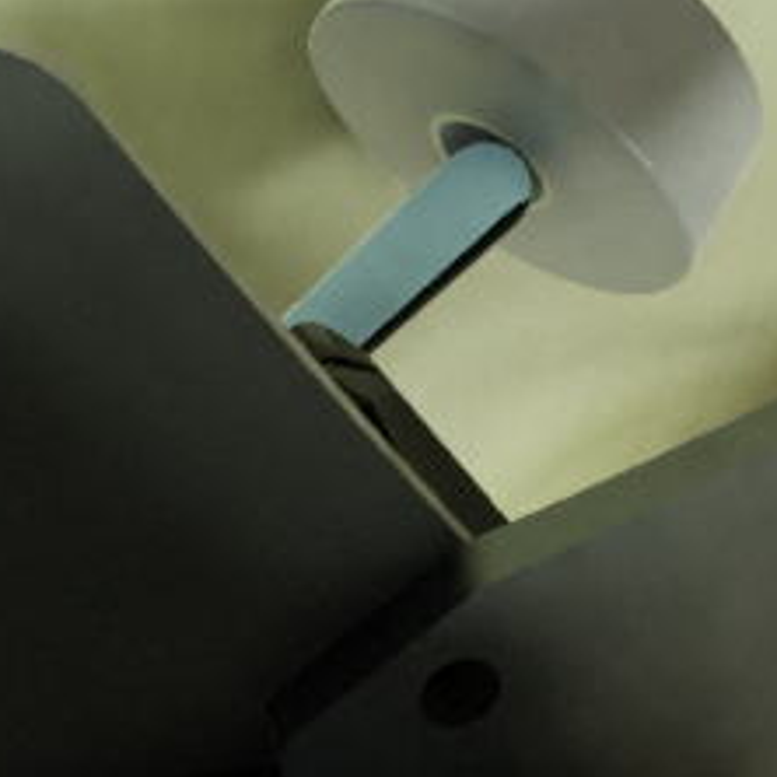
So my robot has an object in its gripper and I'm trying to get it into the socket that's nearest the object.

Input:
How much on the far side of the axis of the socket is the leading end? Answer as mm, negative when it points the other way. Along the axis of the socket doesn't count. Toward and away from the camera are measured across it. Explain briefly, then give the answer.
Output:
Leading end at [516, 160], socket at [490, 163]
Gap along the axis ≈ 1.1 mm
Pushed straight in, it lands at [520, 155]
Its miss has a component of 24.1 px towards the camera
Scale that way ≈ 2.58 px/mm
Offset = 24.1 / 2.58 = 9.3 mm
So: -9.3
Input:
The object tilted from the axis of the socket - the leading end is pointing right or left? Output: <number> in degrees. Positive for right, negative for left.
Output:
13
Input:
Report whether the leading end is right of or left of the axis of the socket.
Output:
right
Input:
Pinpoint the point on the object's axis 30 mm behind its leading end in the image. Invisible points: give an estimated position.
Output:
[361, 297]
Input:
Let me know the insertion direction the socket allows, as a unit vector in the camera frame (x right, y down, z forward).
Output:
[0.54, -0.80, 0.24]
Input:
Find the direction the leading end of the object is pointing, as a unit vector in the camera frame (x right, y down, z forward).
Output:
[0.71, -0.65, 0.27]
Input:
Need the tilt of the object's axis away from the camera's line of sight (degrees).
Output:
66°
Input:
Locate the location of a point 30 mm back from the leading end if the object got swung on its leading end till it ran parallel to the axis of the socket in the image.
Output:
[399, 331]
